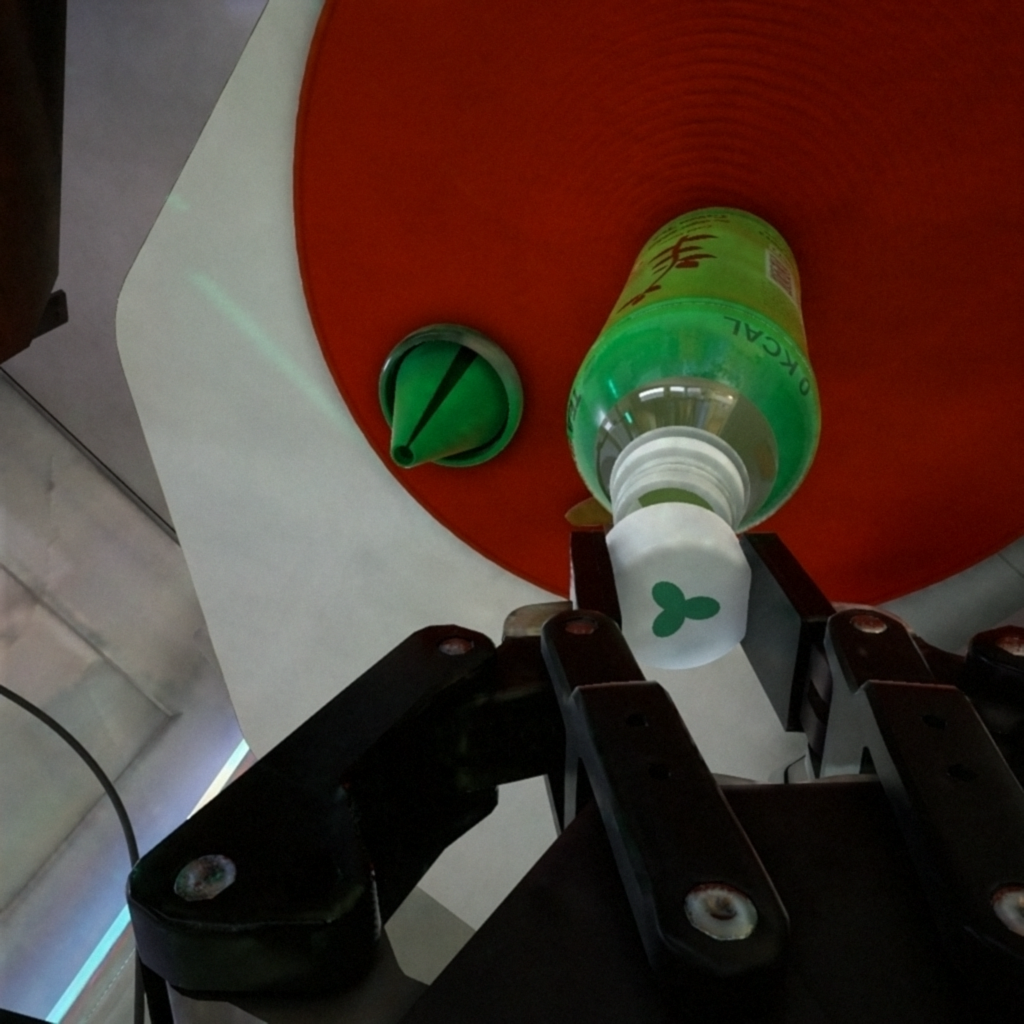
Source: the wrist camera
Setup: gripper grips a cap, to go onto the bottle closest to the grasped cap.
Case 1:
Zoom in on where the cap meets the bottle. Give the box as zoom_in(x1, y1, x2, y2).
zoom_in(590, 380, 850, 640)
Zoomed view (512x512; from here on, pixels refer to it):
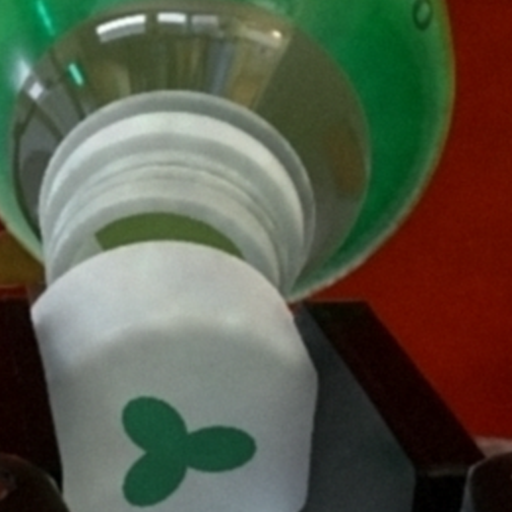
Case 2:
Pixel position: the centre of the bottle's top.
(160, 297)
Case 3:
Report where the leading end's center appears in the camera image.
(153, 365)
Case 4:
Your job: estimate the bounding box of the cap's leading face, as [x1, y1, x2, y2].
[9, 236, 298, 484]
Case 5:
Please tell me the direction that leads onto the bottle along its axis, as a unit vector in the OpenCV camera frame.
[0.24, -0.49, 0.84]
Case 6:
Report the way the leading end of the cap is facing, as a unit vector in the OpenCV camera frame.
[0.01, -0.45, 0.89]
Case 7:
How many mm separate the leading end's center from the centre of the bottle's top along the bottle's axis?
12 mm
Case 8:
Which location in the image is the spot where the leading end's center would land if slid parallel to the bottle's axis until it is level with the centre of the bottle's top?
(162, 309)
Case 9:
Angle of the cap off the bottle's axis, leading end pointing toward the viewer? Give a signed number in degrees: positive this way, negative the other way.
-4
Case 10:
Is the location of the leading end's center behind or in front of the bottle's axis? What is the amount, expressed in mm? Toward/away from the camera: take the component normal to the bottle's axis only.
Behind, 2 mm
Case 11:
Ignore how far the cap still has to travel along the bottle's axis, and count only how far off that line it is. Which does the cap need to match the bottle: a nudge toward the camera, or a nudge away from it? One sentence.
It needs a nudge toward the camera.
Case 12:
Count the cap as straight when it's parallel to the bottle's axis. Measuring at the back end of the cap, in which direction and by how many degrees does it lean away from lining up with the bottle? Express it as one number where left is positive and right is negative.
-13°
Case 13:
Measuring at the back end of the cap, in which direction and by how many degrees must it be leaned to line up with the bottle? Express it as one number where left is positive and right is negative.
+13°
